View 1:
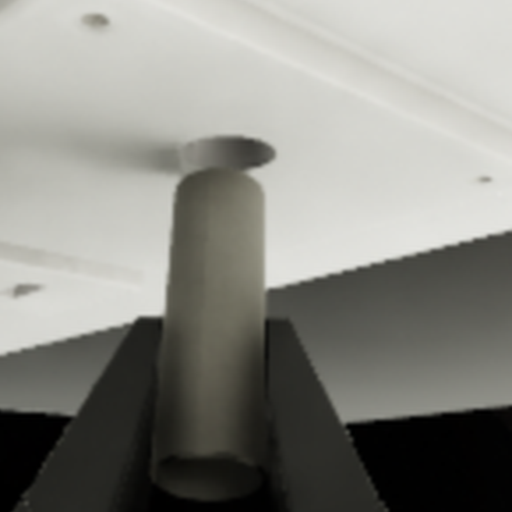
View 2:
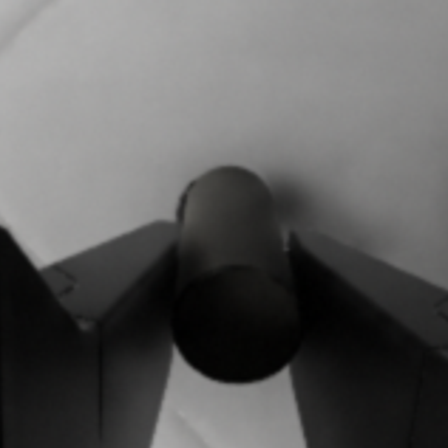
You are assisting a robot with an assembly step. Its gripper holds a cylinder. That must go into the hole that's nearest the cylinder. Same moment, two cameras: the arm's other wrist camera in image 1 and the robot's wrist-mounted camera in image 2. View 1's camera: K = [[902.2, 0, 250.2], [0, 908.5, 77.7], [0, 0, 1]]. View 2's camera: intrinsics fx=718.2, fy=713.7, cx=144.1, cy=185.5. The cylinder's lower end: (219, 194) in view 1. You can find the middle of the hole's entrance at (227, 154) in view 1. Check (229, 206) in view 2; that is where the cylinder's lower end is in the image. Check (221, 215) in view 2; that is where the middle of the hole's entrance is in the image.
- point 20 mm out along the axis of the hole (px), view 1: (226, 266)
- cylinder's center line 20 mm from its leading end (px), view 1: (215, 293)
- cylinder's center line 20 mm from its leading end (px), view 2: (231, 244)
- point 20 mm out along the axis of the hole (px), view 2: (222, 212)
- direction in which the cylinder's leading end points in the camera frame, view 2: [0.09, -0.27, 0.96]
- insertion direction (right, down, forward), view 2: [0.09, 0.06, 0.99]
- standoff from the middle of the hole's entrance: 7 mm
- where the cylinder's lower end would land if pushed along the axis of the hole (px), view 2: (228, 207)
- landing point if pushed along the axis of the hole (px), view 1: (220, 158)

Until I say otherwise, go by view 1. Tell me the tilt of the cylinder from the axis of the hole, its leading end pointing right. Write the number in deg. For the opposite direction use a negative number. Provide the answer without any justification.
1

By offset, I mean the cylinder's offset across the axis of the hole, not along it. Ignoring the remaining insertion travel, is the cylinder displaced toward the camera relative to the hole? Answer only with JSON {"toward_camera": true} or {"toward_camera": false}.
{"toward_camera": false}

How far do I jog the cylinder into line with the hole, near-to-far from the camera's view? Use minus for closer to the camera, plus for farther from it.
-2 mm

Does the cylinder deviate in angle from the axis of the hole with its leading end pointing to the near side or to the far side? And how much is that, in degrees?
far side, 19 deg

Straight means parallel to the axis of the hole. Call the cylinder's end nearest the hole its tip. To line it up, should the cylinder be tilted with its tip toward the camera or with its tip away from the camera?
Tilt it 19° with its tip toward the camera.
